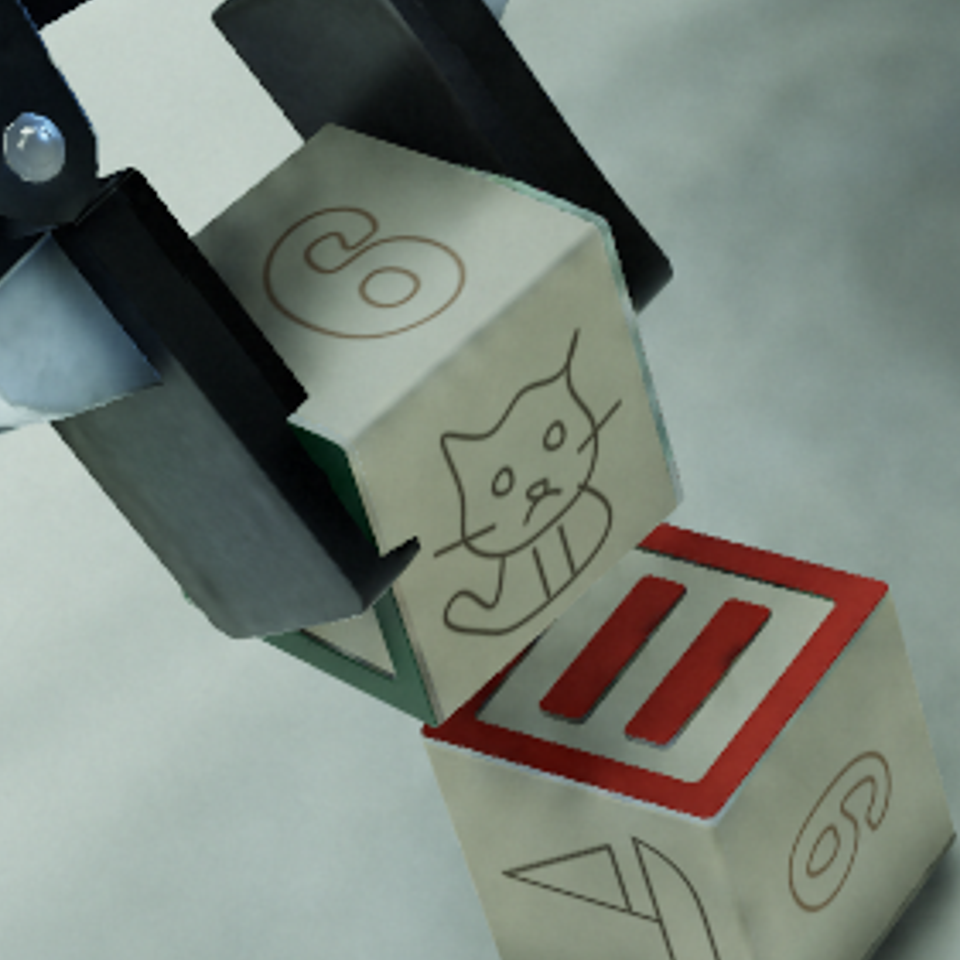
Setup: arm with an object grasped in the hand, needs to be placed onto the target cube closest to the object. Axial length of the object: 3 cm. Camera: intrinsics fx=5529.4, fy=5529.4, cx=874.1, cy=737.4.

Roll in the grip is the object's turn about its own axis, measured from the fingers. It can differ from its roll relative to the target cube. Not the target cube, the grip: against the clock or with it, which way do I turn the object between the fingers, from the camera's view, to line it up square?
against
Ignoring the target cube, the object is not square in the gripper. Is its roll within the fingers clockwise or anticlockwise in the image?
Clockwise
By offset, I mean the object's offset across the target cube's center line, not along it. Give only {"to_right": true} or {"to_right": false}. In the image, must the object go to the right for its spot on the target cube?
{"to_right": true}
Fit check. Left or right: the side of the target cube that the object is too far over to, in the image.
Left
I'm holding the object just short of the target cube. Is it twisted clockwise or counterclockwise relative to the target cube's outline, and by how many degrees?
Clockwise, 9.7 degrees.
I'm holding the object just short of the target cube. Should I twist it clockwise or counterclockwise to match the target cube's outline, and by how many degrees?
Counterclockwise, 9.7 degrees.
